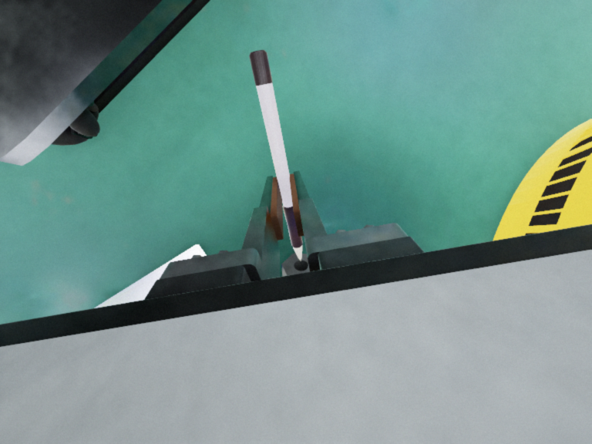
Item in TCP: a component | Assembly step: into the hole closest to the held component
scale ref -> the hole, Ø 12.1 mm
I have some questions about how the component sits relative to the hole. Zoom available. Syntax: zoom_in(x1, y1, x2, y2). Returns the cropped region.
zoom_in(240, 230, 340, 330)
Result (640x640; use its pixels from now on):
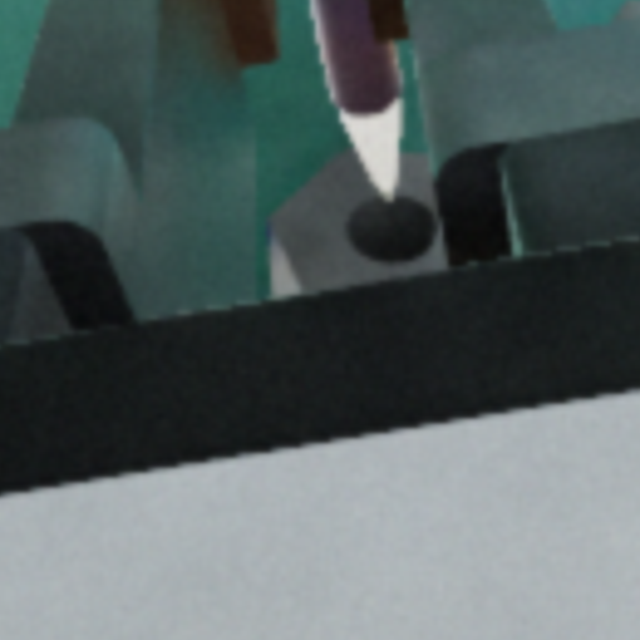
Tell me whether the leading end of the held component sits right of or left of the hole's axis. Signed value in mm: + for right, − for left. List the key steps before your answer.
Leading end at (389, 201), hole at (391, 228)
Gap along the axis ≈ 1.1 mm
Pushed straight in, it lands at (389, 207)
Its miss has a component of 1.7 px left
Scale that way ≈ 7.46 px/mm
Offset = 1.7 / 7.46 = 0.2 mm
Final answer: -0.2
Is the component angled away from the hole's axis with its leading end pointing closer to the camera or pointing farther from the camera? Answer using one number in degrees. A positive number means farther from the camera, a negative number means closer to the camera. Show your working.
Leading end at (389, 201)
30 mm back along its center line: (355, 34)
If it were straight, that would be at (388, 26)
The difference has a component of 5.6 px closer to the camera
At about 5.14 px/mm, that's 5.6 / 5.14 = 1.1 mm
Its rear end leans asin(1.1 / 30) = 2° that way, so its leading end points farther from the camera
Final answer: 2
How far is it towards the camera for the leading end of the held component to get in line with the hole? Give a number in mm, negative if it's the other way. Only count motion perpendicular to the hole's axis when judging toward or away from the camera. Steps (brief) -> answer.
Leading end at (389, 201), hole at (391, 228)
Gap along the axis ≈ 1.1 mm
Pushed straight in, it lands at (389, 207)
Its miss has a component of 20.6 px farther from the camera
Scale that way ≈ 5.56 px/mm
Offset = 20.6 / 5.56 = 3.7 mm
Final answer: 3.7
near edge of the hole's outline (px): (391, 263)
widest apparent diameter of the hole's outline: 91 px
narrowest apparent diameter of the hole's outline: 68 px
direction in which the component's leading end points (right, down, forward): [0.15, 0.79, 0.59]
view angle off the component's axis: 42°
